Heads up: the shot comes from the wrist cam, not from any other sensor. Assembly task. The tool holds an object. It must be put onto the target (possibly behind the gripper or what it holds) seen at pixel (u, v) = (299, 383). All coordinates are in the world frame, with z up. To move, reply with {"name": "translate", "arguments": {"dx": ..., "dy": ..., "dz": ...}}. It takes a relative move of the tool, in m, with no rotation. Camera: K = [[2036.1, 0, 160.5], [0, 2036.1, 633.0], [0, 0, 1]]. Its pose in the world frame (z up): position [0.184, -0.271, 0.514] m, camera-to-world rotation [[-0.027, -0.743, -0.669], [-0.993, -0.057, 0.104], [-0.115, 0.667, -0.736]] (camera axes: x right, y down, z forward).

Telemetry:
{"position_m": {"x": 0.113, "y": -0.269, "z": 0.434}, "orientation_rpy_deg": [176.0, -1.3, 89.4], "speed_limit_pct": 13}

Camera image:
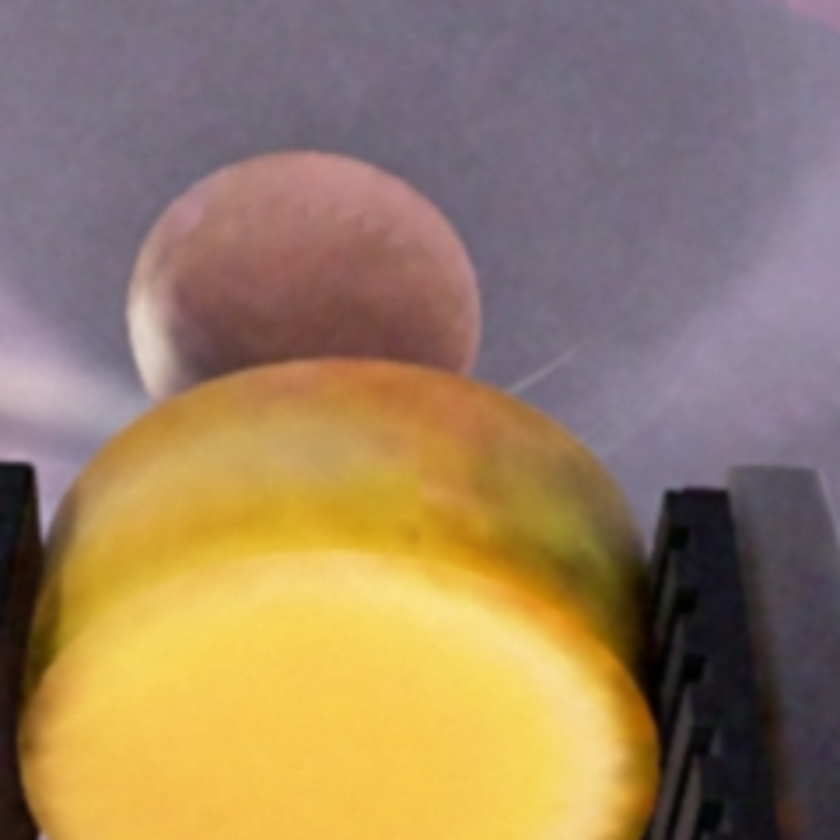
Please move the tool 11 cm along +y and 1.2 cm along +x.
{"name": "translate", "arguments": {"dx": 0.012, "dy": 0.110, "dz": 0.000}}
